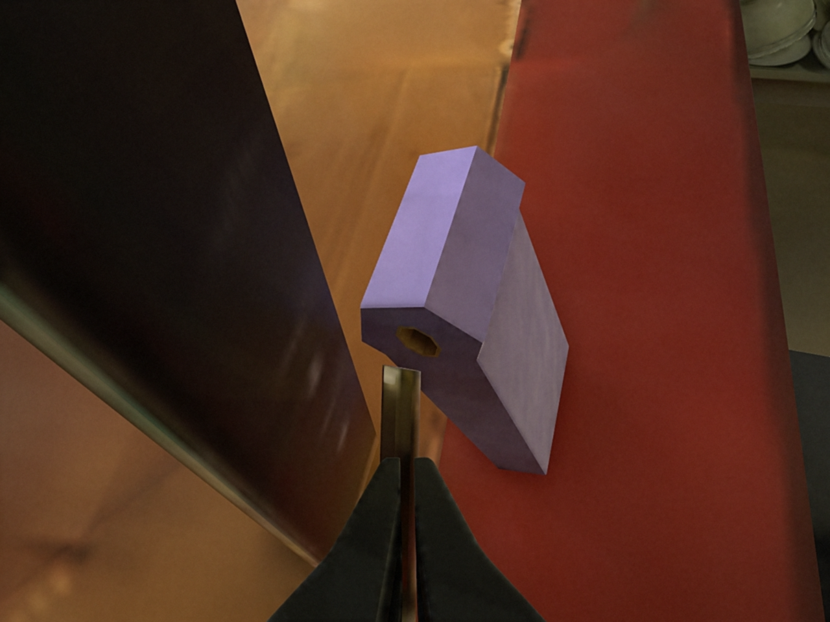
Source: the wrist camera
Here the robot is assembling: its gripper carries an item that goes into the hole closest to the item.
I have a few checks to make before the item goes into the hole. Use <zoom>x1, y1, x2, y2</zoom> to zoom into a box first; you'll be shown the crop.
<zoom>280, 240, 500, 460</zoom>
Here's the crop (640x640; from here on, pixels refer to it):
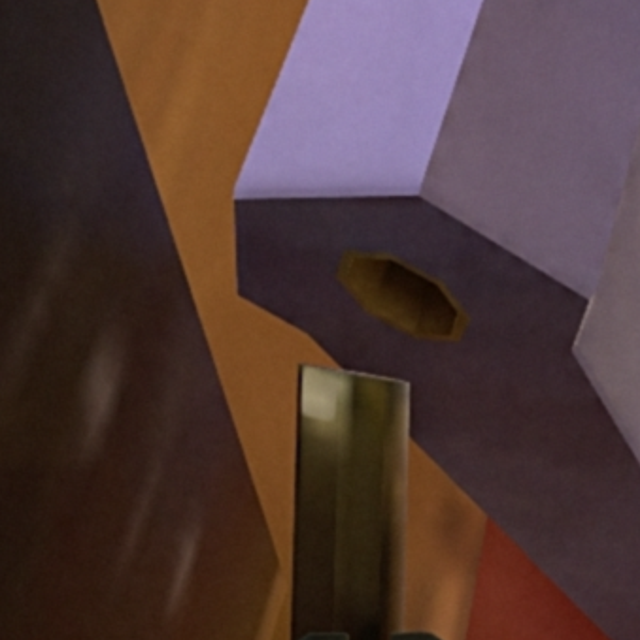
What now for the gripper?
Swing the item's rear end 17° left and 23° to the near side, pivoting on its leading end. Shift the item 2 mm right. Then push it straight in.
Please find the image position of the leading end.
[354, 364]
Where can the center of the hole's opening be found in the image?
[402, 297]
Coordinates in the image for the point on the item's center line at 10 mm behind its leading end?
[350, 515]
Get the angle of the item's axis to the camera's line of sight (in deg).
89
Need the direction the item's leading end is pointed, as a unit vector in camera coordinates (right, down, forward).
[0.02, -0.99, 0.11]
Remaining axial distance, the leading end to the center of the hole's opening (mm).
6 mm
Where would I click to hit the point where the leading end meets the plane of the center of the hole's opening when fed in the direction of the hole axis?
[379, 289]
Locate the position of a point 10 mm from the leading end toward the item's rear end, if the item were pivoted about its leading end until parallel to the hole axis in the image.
[308, 500]
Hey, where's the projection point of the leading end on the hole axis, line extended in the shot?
[378, 373]
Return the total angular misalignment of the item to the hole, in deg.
29
